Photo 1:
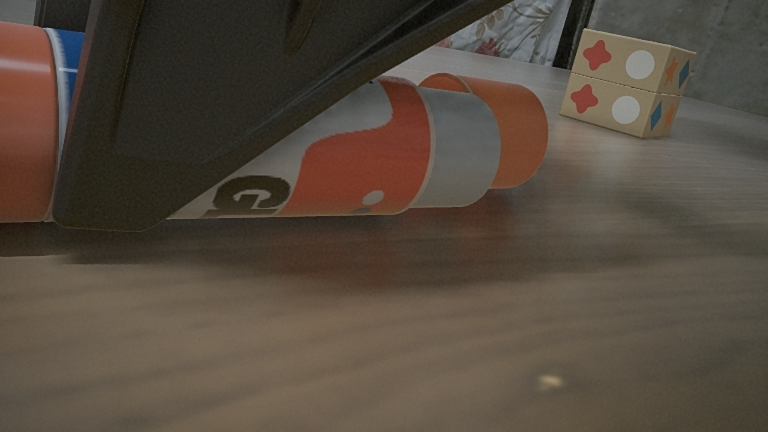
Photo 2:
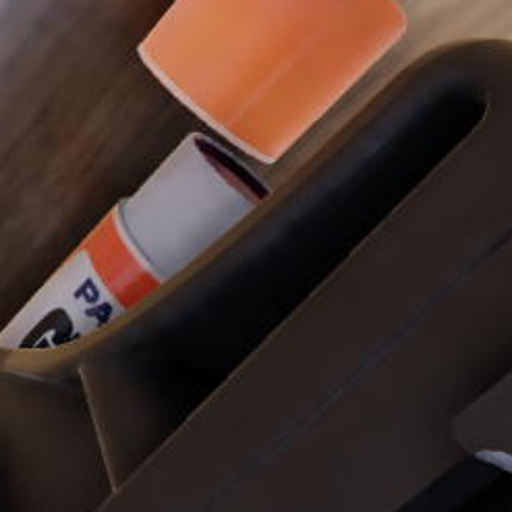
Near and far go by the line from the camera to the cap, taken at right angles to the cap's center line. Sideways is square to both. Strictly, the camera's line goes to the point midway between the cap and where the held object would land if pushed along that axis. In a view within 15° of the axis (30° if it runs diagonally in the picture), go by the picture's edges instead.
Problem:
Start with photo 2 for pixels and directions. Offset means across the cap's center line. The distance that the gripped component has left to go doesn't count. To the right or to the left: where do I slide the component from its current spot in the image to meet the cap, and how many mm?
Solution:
To the left, 13 mm

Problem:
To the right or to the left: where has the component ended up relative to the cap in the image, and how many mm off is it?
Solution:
To the right, 13 mm

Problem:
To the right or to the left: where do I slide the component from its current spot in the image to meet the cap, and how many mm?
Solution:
To the left, 13 mm

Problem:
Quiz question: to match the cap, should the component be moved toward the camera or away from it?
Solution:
Toward it

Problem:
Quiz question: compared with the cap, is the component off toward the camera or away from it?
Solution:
Away from it
